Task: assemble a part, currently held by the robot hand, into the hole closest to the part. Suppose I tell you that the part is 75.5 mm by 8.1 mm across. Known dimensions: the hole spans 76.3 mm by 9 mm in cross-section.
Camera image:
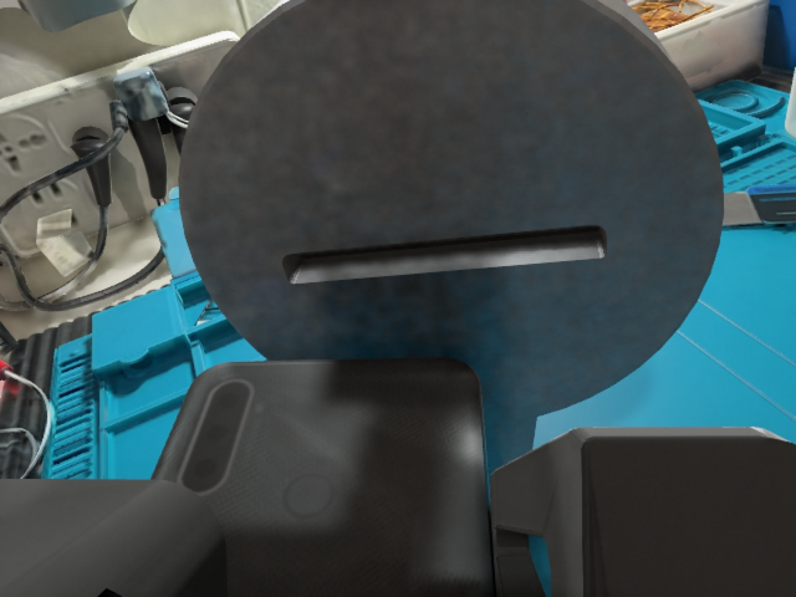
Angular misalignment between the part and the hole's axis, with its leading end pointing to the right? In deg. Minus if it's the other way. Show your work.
Leading end at (337, 366)
50 mm back along its center line: (306, 539)
If it were straight, that would be at (287, 539)
The difference has a component of 19.4 px to the right
At about 4.89 px/mm, that's 19.4 / 4.89 = 4.0 mm
Its back end leans asin(4.0 / 50) = 5° that way, so its leading end points to the left
Answer: -5
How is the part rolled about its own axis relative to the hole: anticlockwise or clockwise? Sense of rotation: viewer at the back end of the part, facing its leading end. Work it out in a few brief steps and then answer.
Across its leading end, its midline runs from (217, 368) to (461, 363)
Matched to the hole, that would run from (222, 378) to (460, 352)
So it's rolled about 7° clockwise
Answer: Clockwise
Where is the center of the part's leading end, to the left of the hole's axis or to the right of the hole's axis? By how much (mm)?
Left, 17.8 mm
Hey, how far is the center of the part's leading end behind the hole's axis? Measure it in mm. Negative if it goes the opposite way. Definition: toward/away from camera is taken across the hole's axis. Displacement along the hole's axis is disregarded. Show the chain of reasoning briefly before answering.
Leading end at (337, 366), hole at (435, 256)
Gap along the axis ≈ 4.5 mm
Pushed straight in, it lands at (340, 354)
Its miss has a component of 116.1 px away from the viewer
Scale that way ≈ 2.98 px/mm
Offset = 116.1 / 2.98 = 39.0 mm
Answer: +39.0
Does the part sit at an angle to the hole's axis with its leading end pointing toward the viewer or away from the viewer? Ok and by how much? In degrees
Away, 1°
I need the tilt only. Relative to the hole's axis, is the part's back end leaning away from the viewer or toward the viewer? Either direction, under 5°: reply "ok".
ok
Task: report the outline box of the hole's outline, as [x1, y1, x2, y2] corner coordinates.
[278, 223, 607, 284]
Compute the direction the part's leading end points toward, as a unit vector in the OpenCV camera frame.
[0.05, -0.62, 0.78]
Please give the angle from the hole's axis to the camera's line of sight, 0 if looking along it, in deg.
35°
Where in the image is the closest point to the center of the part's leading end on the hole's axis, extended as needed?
(434, 267)
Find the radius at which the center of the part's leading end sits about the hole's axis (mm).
42.8 mm
